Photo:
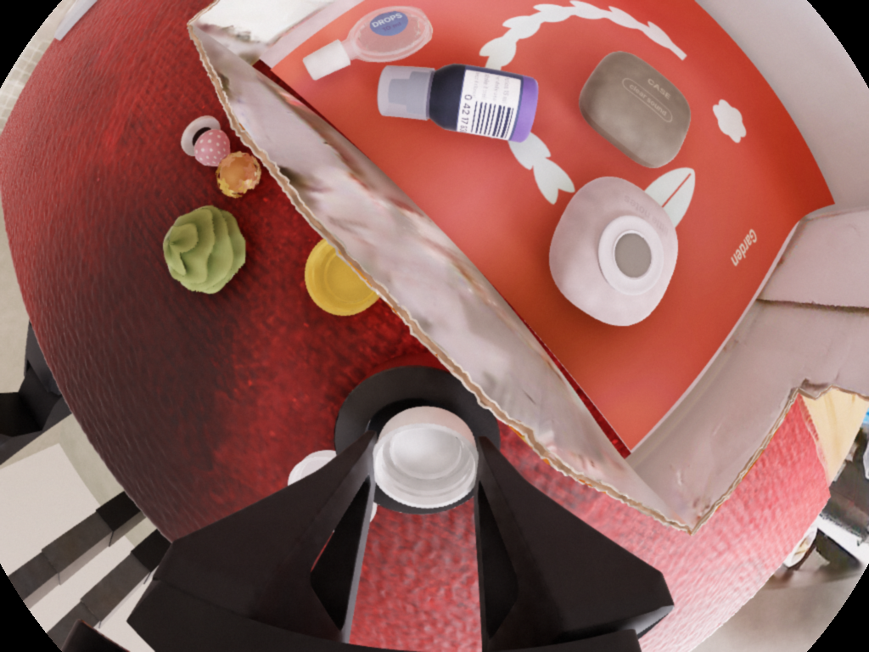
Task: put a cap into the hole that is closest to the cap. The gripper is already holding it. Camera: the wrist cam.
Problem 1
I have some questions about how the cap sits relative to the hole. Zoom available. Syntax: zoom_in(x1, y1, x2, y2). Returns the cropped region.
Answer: zoom_in(320, 340, 550, 570)
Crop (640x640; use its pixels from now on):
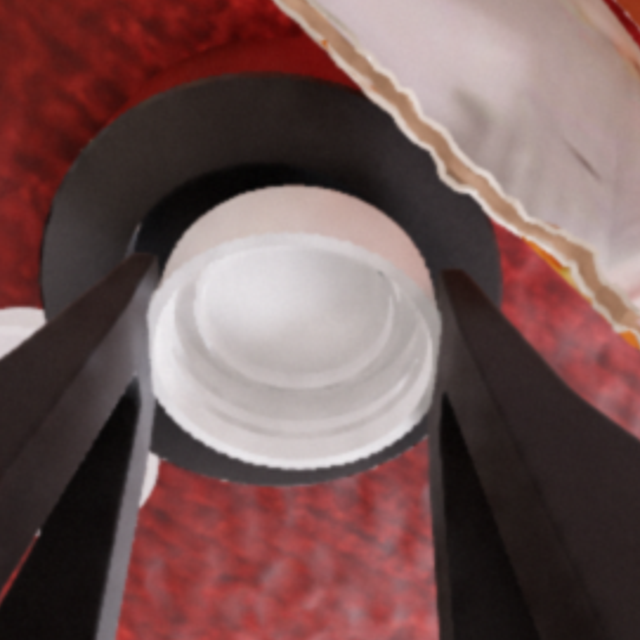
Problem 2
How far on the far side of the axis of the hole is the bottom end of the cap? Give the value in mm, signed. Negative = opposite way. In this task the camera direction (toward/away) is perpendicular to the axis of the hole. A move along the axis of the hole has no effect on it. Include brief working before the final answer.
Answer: Leading end at (297, 296), hole at (266, 302)
Gap along the axis ≈ 3.0 mm
Pushed straight in, it lands at (298, 286)
Its miss has a component of 19.8 px nearer to the camera
Scale that way ≈ 6.87 px/mm
Offset = 19.8 / 6.87 = 2.9 mm
Answer: -2.9
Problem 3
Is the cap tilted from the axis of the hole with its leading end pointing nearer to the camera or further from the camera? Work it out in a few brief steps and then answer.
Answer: If it were straight, the cap would be seen about 26° from end-on
It's seen about 34° from end-on
Its tail end leans 34 - 26 = 8° further from the camera, so its leading end points nearer to the camera
Answer: Nearer
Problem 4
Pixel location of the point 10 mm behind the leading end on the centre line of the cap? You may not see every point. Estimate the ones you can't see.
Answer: (294, 343)
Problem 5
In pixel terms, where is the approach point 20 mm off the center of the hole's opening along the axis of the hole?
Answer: (254, 378)
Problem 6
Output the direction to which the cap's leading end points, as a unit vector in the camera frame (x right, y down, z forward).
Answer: [0.02, -0.24, 0.97]
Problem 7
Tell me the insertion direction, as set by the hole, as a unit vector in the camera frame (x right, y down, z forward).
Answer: [0.02, -0.09, 1.00]
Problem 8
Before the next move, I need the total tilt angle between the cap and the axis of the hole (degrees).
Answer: 9
